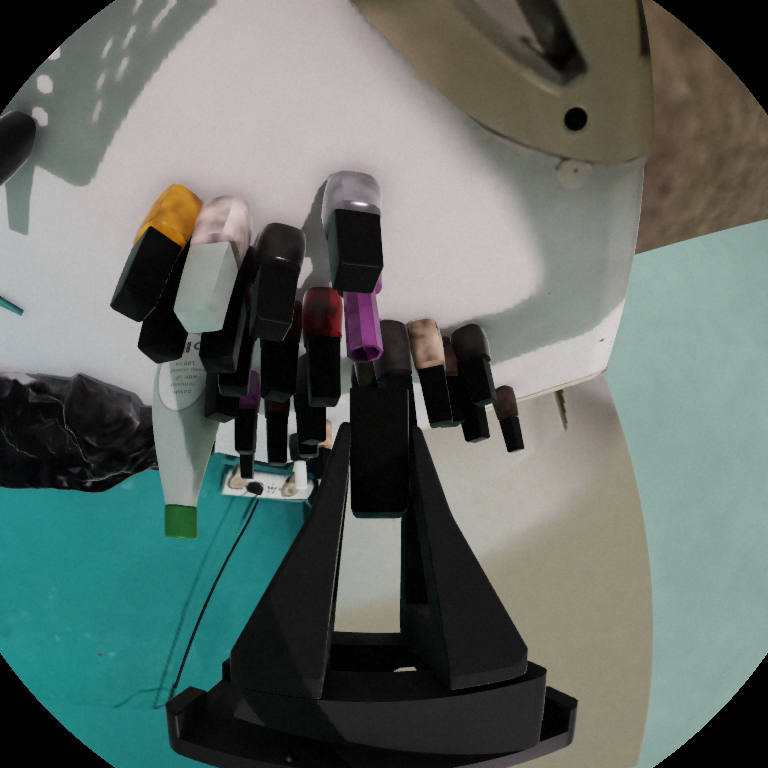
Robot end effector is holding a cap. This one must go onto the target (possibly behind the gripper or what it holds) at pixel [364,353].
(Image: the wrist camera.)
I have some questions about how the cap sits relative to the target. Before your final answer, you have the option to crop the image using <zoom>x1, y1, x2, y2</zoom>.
<zoom>240, 240, 560, 560</zoom>
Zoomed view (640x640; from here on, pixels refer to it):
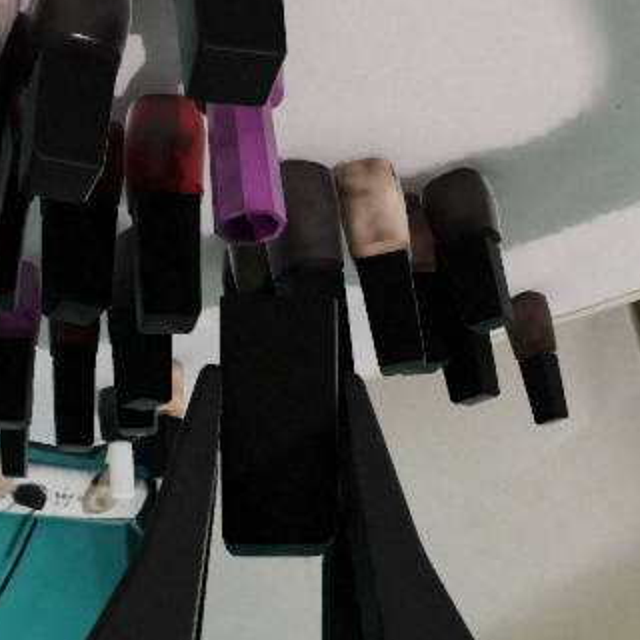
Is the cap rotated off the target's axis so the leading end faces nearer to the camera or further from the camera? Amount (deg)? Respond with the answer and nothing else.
7° further
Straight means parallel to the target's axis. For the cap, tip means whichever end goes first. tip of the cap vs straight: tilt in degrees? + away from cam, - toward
+7°
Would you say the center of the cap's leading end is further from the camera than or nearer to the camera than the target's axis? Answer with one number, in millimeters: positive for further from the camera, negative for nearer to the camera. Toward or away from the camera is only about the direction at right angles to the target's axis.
-8.8
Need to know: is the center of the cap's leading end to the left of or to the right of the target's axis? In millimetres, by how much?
3.1 mm right
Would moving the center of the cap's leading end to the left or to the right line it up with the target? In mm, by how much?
3.1 mm left
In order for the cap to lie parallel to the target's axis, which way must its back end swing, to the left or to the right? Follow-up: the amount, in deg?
6° right
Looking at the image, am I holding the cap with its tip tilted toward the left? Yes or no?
No
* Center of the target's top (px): [249, 227]
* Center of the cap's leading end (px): [276, 323]
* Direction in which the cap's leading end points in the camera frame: [-0.01, -0.85, 0.52]
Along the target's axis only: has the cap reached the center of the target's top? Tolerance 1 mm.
No
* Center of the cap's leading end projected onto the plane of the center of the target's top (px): [262, 203]
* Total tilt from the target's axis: 9°
